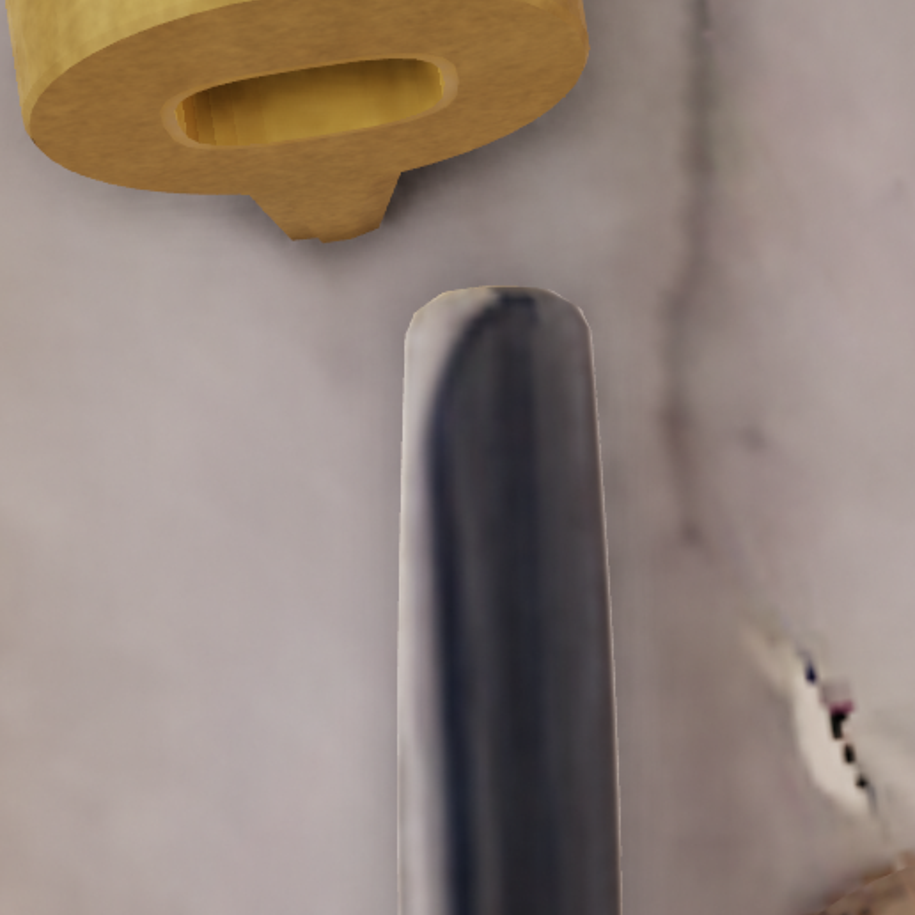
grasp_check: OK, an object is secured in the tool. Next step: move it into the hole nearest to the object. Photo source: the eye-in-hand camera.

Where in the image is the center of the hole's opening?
(311, 104)

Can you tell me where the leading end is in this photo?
(497, 291)

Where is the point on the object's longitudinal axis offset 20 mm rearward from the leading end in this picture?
(503, 588)

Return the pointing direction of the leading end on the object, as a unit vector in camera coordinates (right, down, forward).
[-0.02, -0.99, 0.14]

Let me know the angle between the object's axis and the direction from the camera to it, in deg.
71

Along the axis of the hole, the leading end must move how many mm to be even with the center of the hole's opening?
13.8 mm

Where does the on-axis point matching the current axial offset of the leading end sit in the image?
(342, 308)

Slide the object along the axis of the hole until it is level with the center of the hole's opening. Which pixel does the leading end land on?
(465, 90)

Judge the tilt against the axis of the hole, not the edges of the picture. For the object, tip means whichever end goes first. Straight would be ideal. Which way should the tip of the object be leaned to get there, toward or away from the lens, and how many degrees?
Toward the lens, 5°

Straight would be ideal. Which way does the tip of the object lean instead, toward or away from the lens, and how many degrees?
Away from the lens, 5°

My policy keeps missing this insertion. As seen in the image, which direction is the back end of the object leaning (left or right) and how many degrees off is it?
Left, 8 degrees

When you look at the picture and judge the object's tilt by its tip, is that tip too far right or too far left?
The tip is too far right.

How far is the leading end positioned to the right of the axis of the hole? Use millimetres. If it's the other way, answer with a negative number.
+10.3

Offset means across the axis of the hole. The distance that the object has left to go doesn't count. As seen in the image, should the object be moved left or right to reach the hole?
Left

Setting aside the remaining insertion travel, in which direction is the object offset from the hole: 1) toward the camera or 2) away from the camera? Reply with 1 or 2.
2

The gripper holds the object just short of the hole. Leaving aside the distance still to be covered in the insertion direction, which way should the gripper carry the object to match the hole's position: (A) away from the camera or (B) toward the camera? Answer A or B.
B
